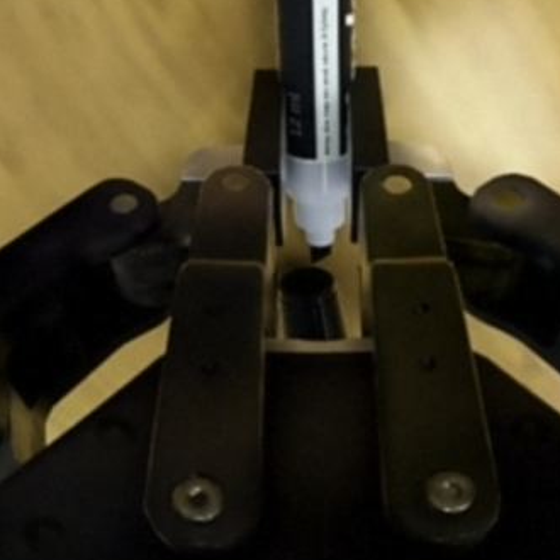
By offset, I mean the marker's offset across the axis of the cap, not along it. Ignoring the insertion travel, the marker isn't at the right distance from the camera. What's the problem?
It's too close to the camera.
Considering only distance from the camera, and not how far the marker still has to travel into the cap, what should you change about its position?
Move it farther from the camera
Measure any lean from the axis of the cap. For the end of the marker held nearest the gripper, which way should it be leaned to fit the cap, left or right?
left
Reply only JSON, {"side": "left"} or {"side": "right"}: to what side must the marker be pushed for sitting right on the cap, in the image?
{"side": "left"}
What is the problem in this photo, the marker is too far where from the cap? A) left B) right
B
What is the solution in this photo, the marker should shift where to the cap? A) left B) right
A
